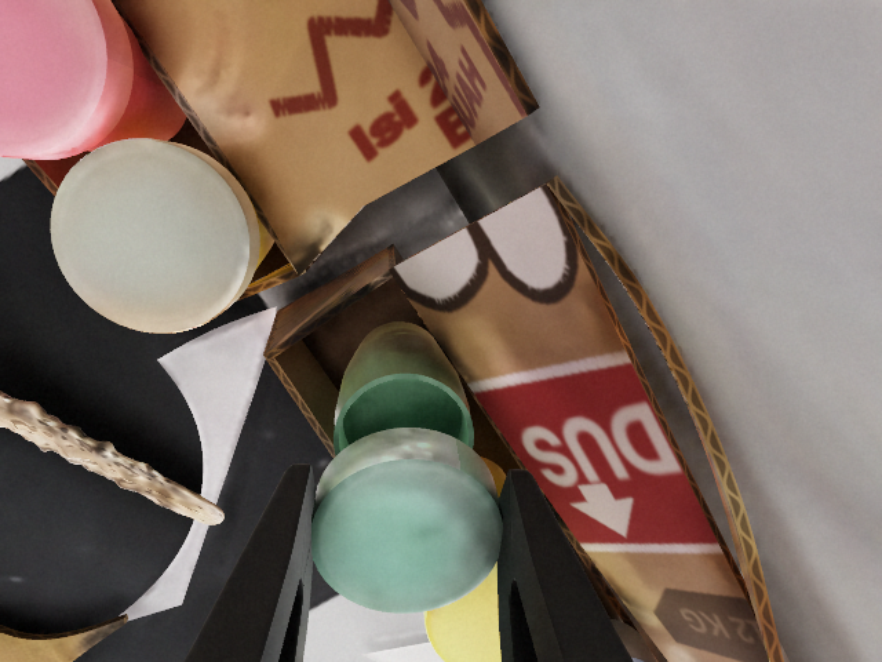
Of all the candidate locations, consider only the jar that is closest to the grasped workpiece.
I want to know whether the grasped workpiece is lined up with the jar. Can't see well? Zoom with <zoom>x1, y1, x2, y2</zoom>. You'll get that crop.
<zoom>250, 280, 560, 590</zoom>
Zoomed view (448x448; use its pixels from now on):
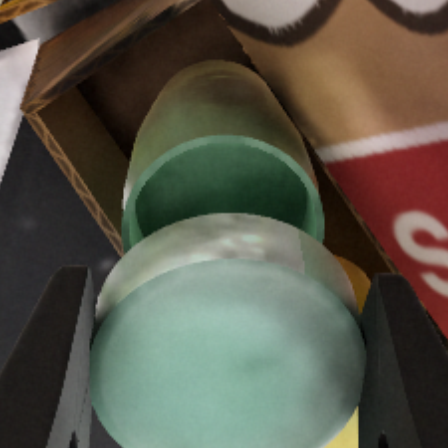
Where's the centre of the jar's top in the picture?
(224, 231)
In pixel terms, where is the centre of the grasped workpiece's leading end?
(227, 324)
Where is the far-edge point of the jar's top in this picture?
(230, 323)
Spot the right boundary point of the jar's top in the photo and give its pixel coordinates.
(325, 223)
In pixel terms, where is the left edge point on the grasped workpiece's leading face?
(95, 334)
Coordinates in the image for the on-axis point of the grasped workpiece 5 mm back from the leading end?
(228, 353)
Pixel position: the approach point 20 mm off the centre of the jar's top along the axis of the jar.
(230, 313)
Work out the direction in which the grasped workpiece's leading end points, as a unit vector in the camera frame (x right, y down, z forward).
[-0.07, -0.37, 0.93]
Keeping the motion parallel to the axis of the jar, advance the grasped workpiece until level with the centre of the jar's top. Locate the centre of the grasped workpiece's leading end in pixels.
(225, 289)
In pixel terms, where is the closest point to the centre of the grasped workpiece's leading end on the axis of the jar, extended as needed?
(226, 262)
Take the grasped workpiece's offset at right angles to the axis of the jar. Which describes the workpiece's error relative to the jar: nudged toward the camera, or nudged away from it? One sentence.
It's nudged away from the camera.
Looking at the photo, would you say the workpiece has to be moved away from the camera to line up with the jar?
No
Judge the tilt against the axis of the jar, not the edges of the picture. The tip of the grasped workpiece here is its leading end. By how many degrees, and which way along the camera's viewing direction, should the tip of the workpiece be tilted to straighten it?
7.9° away from the camera
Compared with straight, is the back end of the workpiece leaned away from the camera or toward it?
Away from the camera
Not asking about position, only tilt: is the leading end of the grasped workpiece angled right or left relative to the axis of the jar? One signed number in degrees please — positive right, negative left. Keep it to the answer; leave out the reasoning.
+1.5
